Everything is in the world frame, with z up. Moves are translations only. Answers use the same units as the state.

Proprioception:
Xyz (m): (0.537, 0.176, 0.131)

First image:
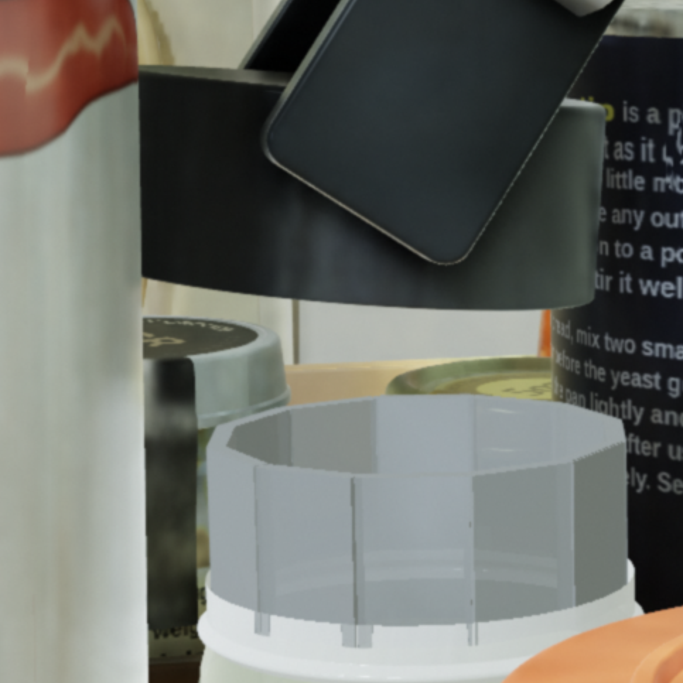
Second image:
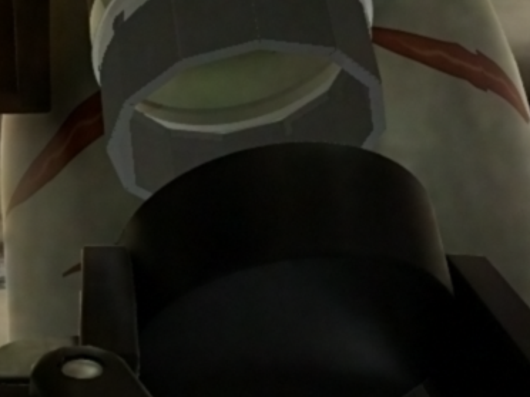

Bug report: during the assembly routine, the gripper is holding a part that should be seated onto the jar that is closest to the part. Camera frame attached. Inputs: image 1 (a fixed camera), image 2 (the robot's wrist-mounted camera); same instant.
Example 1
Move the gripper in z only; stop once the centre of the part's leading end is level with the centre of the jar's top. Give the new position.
(0.537, 0.176, 0.115)
